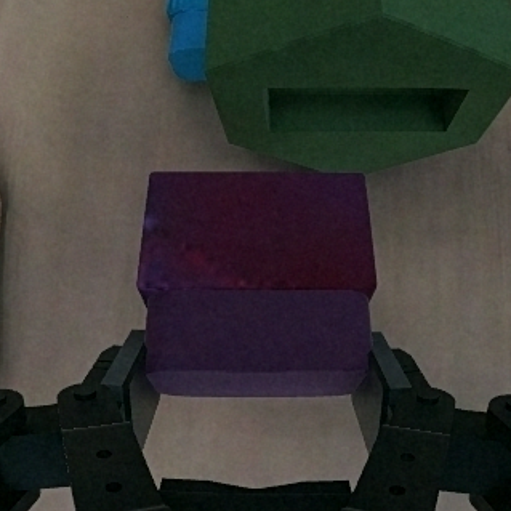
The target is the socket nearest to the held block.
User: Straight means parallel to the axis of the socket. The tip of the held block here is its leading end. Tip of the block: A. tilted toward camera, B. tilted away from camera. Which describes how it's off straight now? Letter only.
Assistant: B

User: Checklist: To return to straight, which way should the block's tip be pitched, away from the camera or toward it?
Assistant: The tip should be pitched 16° toward the camera.

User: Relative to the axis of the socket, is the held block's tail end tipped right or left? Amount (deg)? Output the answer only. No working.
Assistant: 3 deg right

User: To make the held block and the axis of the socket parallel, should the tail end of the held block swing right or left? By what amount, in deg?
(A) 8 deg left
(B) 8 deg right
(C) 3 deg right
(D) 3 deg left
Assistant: D

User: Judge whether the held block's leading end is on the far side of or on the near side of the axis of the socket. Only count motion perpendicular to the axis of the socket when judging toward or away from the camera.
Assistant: Near side

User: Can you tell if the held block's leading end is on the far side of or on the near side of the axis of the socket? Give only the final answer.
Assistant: Near side

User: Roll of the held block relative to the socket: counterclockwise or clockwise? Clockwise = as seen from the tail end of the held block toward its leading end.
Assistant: Clockwise

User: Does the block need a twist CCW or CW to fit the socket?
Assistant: It needs a 5° twist CCW.

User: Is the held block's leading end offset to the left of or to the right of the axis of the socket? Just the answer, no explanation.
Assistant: Left
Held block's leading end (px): (257, 199)
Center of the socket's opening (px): (362, 111)
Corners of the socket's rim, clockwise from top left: (261, 88), (469, 89), (445, 132), (268, 132)
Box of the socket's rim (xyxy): [261, 88, 469, 132]
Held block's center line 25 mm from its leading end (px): (257, 273)
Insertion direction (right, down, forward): [0.02, -0.97, 0.25]
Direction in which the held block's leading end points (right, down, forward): [0.00, -0.86, 0.51]
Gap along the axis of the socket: 0.0316 m
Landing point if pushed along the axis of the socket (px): (258, 106)
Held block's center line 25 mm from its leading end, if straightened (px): (255, 280)
